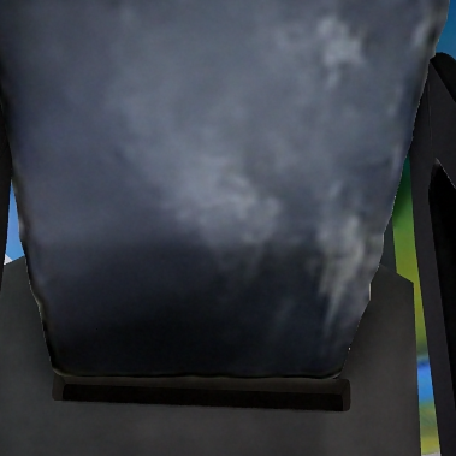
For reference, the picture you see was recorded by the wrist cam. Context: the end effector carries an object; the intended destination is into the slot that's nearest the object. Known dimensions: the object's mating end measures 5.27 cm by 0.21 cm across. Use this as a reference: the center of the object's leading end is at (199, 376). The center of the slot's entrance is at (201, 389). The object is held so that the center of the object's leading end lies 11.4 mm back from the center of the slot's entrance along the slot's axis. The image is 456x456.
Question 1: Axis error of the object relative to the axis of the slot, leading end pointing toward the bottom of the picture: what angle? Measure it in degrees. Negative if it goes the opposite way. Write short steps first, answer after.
Leading end at (199, 376)
50 mm back along its center line: (201, 168)
If it were straight, that would be at (194, 273)
The difference has a component of 115.3 px toward the top of the picture
At about 6.65 px/mm, that's 115.3 / 6.65 = 17.3 mm
Its back end leans asin(17.3 / 50) = 20° that way, so its leading end points toward the bottom of the picture
=> 20
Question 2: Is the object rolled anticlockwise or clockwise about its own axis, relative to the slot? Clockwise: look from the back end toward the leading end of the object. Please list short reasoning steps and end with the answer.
Across its leading end, its midline runs from (59, 376) to (338, 376)
Matched to the slot, that would run from (60, 370) to (338, 381)
So it's rolled about 3° anticlockwise
=> Anticlockwise
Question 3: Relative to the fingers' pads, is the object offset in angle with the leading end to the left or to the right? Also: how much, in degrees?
0°
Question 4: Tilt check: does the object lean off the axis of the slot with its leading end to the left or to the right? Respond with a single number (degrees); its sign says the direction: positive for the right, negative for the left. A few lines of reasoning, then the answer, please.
Leading end at (199, 376)
50 mm back along its center line: (201, 168)
If it were straight, that would be at (194, 273)
The difference has a component of 5.2 px to the right
At about 7.34 px/mm, that's 5.2 / 7.34 = 0.7 mm
Its back end leans asin(0.7 / 50) = 1° that way, so its leading end points to the left
=> -1
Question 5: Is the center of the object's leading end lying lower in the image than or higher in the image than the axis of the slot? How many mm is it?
0.4 mm lower
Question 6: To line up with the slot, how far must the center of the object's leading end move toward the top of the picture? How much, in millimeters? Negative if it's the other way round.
0.4
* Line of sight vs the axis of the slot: 15°
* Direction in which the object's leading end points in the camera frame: [-0.03, 0.69, 0.72]
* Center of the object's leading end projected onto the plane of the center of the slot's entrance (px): (200, 392)
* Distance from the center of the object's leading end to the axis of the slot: 0.5 mm
